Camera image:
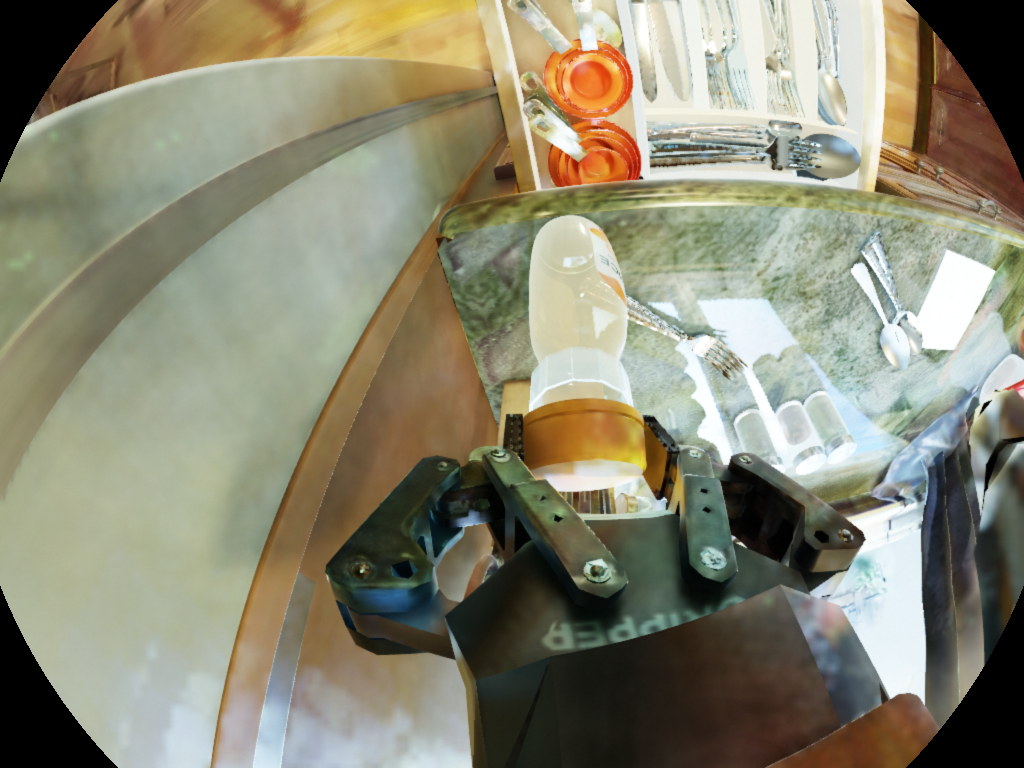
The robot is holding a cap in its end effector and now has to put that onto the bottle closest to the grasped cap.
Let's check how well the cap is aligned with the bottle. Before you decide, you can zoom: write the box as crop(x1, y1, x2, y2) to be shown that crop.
crop(480, 320, 690, 530)
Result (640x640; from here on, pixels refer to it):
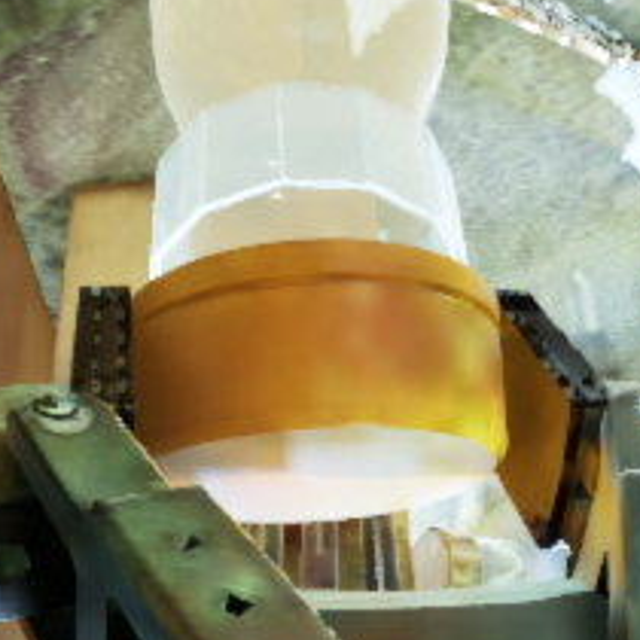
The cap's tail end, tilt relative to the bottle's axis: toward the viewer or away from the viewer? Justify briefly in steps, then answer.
Leading end at x=307, y=320
20 mm back along its center line: x=314, y=455
If it were straight, that would be at x=313, y=439
The difference has a component of 21.4 px away from the viewer
At about 4.0 px/mm, that's 21.4 / 4.0 = 5.4 mm
Its tail end leans asin(5.4 / 20) = 16° that way, so its leading end points toward the viewer
Final answer: away
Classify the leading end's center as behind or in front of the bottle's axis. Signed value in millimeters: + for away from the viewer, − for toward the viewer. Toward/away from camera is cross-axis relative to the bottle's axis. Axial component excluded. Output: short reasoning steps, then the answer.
Leading end at x=307, y=320, bottle at x=307, y=294
Gap along the axis ≈ 7.1 mm
Pushed straight on, it lands at x=305, y=283
Its miss has a component of 11.1 px toward the viewer
Scale that way ≈ 4.4 px/mm
Offset = 11.1 / 4.4 = 2.5 mm
Final answer: -2.5
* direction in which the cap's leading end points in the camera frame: [0.03, -0.87, 0.49]
